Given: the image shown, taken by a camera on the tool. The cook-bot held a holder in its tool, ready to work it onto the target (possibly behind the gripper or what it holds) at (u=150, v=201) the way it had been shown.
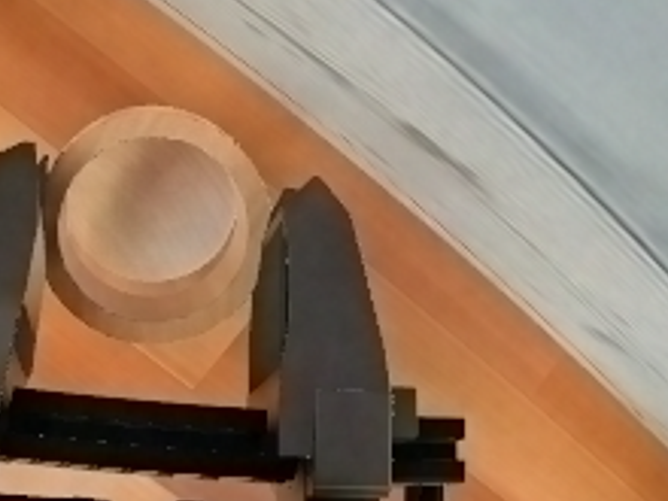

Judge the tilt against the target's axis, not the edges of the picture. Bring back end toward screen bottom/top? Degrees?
Toward screen top, 8°
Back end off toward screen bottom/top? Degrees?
Toward screen bottom, 8°
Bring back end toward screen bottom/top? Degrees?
Toward screen top, 8°
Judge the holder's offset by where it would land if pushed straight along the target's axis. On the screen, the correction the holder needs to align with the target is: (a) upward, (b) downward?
(a) upward
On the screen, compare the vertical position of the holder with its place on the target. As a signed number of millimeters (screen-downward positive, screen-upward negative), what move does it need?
-1 mm
